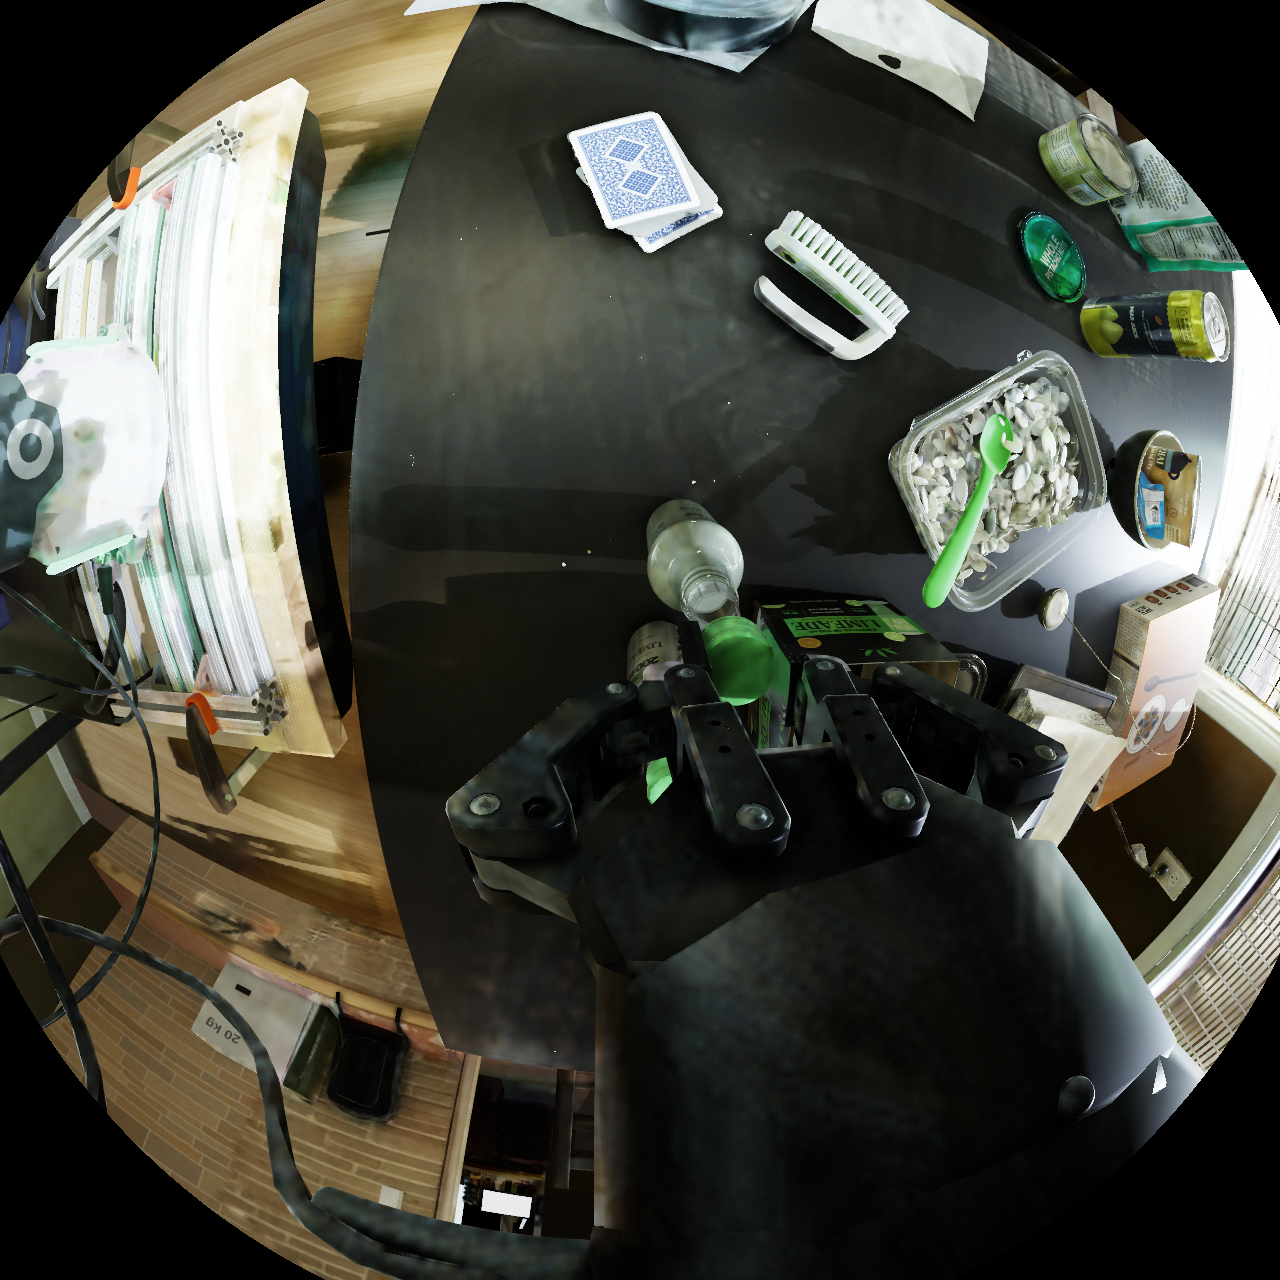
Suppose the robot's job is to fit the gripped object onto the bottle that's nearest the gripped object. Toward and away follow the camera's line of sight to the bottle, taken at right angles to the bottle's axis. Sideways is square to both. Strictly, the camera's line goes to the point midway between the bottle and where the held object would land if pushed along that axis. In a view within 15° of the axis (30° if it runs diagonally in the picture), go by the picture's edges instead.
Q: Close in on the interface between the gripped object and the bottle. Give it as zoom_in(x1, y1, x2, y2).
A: zoom_in(650, 560, 780, 690)
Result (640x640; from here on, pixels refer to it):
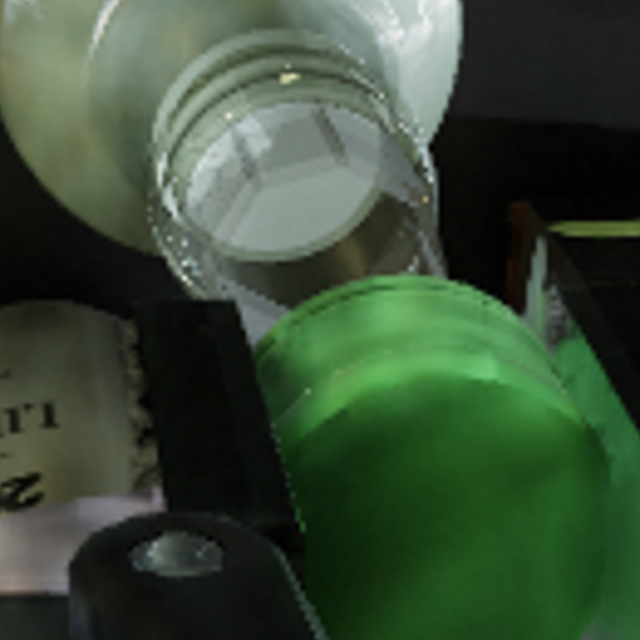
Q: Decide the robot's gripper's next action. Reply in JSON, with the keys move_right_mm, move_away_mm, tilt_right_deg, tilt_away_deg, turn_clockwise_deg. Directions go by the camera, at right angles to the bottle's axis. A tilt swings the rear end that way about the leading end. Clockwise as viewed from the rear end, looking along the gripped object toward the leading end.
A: {"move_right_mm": 0.2, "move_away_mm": -2.8, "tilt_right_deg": 0, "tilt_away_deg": 0, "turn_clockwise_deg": 0}
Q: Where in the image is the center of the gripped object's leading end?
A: (391, 438)
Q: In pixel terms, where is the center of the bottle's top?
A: (325, 272)
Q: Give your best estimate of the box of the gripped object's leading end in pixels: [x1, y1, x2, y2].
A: [214, 273, 564, 594]
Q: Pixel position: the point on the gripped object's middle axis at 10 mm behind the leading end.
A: (416, 503)
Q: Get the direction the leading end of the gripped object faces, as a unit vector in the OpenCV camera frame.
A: [-0.01, -0.41, 0.91]
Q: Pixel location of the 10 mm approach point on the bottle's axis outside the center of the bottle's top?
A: (345, 320)
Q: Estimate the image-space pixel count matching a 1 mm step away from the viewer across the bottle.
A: 11.6
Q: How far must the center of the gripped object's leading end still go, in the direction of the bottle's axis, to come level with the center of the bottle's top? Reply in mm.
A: 25.3 mm
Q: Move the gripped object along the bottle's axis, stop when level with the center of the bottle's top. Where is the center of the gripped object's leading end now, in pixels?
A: (335, 302)
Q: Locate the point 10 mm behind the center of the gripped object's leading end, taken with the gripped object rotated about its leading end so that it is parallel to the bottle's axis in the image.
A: (417, 503)
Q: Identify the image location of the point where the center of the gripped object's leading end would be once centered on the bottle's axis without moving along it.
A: (380, 405)
